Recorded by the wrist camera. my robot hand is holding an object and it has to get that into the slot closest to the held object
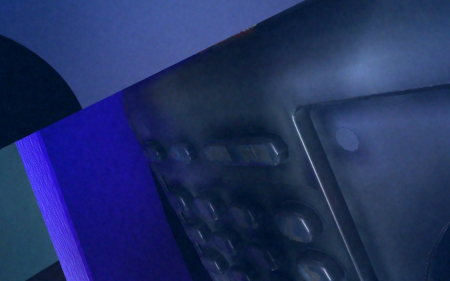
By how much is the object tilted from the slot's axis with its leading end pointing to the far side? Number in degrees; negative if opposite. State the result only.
-1
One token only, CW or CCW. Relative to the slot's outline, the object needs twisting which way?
CW
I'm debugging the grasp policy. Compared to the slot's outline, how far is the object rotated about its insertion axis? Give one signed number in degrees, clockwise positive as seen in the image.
-11°
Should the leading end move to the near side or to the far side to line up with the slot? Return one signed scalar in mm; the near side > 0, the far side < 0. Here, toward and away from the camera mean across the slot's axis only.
-4.0
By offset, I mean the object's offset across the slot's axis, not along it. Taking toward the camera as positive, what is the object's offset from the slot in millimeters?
4.0 mm
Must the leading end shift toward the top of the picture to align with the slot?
yes
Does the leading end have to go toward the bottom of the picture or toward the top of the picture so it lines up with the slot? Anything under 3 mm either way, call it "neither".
up
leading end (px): (221, 192)
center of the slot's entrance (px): (207, 163)
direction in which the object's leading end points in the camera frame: [-0.55, 0.03, 0.83]
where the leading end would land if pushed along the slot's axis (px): (193, 188)
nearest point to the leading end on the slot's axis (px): (236, 164)
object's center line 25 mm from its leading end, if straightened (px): (287, 200)
